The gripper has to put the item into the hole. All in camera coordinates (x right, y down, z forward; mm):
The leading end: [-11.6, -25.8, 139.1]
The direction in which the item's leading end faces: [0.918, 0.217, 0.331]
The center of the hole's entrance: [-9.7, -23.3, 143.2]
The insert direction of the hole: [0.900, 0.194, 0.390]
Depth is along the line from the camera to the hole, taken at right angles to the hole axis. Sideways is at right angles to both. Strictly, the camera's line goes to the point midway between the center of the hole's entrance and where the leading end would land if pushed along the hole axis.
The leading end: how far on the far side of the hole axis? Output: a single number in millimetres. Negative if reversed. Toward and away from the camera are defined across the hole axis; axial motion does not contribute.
-2.5
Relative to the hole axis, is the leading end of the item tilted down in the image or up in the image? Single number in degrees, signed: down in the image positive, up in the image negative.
1
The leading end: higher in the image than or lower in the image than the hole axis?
higher
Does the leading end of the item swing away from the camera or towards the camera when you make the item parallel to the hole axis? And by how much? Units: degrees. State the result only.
away, 4°
